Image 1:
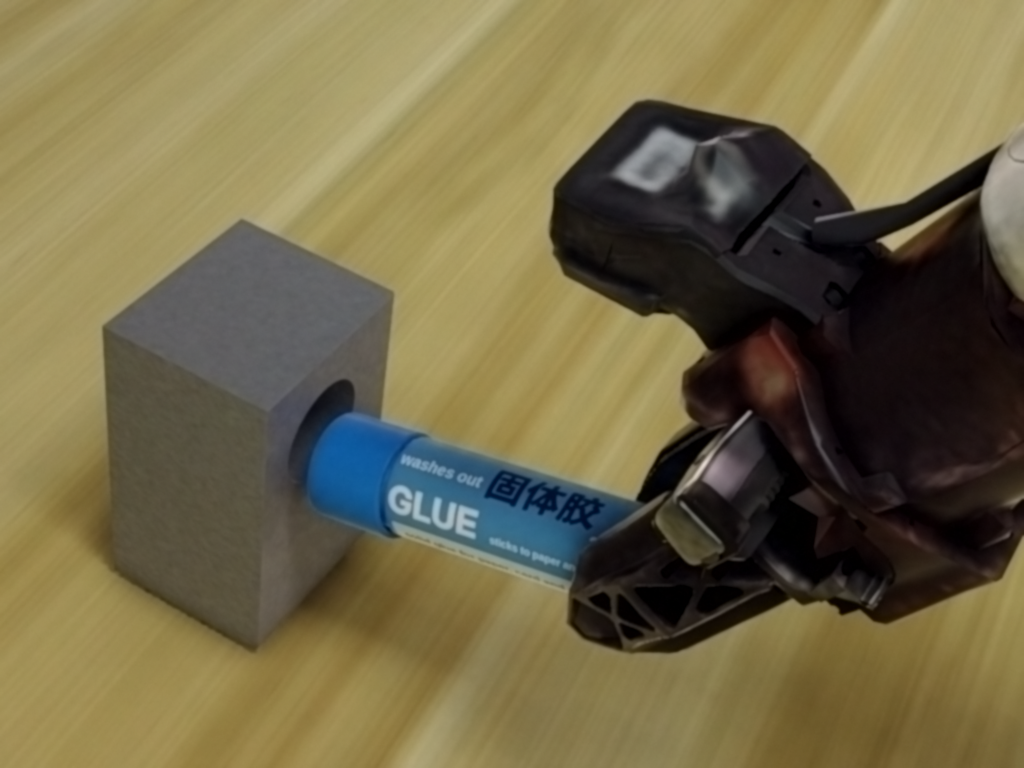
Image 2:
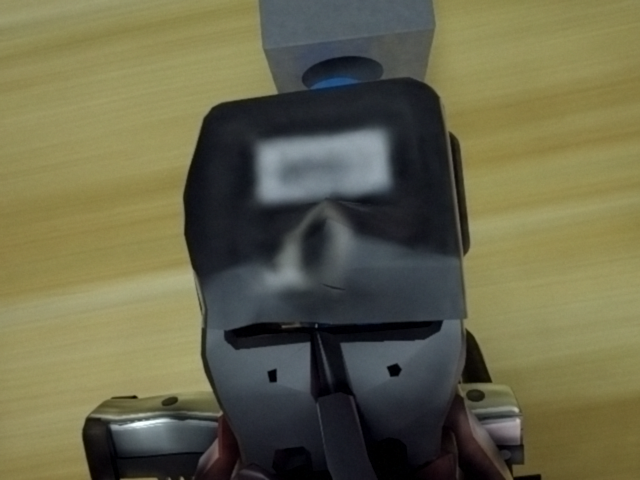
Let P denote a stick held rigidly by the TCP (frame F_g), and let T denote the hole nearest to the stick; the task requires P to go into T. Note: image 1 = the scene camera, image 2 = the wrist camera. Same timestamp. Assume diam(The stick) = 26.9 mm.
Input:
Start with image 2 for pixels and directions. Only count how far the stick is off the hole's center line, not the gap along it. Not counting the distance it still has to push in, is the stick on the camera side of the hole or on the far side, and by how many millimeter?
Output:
On the far side, 5.1 mm.
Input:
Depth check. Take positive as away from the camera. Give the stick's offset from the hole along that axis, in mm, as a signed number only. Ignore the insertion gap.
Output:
+5.1
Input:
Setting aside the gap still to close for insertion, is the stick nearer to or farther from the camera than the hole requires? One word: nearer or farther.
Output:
farther
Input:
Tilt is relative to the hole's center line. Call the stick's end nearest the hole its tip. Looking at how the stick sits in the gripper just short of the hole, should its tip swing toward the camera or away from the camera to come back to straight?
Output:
Its tip should swing 14° toward the camera.
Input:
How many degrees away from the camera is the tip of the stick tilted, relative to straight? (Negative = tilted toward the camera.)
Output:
14°
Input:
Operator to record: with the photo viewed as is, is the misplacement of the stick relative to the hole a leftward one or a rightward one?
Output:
Leftward
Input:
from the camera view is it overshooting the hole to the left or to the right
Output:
to the left
